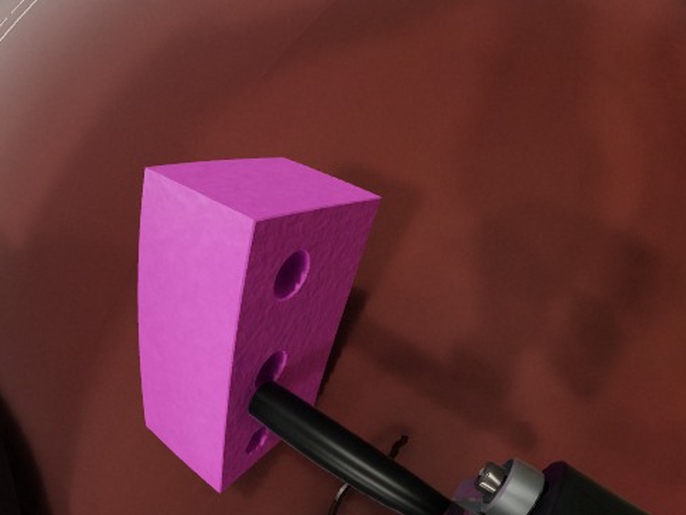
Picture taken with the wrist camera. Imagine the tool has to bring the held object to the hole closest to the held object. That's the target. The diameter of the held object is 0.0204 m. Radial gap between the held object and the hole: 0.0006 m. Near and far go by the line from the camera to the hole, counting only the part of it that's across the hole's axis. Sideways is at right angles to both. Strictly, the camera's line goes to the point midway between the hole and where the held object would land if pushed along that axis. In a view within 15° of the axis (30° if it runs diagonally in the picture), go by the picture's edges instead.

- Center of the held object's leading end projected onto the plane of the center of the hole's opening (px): (259, 395)
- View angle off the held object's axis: 70 degrees
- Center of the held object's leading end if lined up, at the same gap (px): (272, 372)
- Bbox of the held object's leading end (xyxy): [247, 378, 274, 414]
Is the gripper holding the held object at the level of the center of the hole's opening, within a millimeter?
Yes
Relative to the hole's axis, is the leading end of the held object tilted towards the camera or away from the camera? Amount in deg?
3 degrees towards
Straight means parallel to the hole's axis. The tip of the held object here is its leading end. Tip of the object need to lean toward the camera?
No
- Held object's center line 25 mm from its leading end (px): (304, 427)
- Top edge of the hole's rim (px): (285, 351)
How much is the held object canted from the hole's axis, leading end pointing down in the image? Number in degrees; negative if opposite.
0
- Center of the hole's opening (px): (271, 371)
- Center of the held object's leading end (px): (260, 396)
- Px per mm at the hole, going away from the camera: 0.9
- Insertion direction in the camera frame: [-0.84, -0.48, 0.25]
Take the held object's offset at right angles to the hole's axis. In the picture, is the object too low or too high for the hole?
It's too low in the picture.
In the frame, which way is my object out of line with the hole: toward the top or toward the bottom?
bottom
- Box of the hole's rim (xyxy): [254, 350, 286, 392]
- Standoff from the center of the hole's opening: 1 mm
